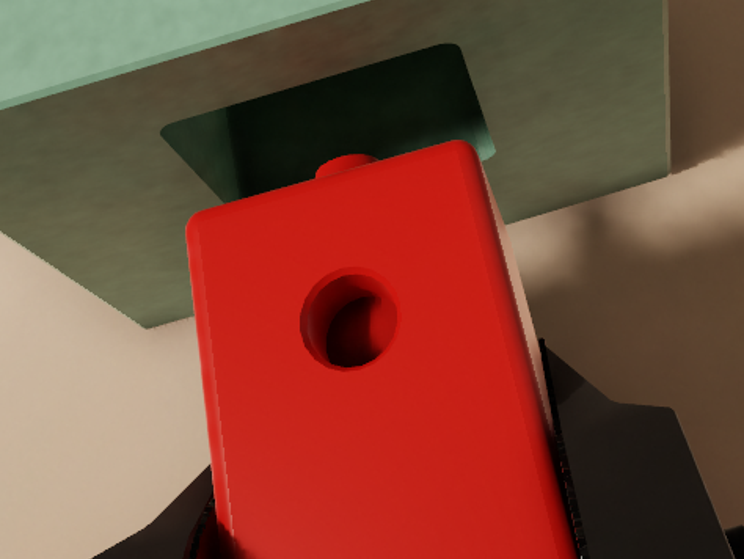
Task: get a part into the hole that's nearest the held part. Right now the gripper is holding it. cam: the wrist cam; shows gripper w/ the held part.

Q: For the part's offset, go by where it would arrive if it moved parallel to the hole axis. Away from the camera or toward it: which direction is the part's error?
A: Away from the camera.

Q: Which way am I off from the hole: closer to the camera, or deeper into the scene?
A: Deeper into the scene.
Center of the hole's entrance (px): (341, 143)
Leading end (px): (346, 163)
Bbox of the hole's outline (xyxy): [153, 38, 497, 228]
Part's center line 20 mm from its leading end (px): (375, 312)
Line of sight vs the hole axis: 65°
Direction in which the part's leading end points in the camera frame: [-0.20, -0.81, 0.55]
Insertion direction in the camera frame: [-0.22, -0.82, 0.53]
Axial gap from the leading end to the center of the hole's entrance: 1.7 mm
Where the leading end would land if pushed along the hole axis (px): (344, 151)
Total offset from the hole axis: 2.4 mm
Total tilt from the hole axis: 1°
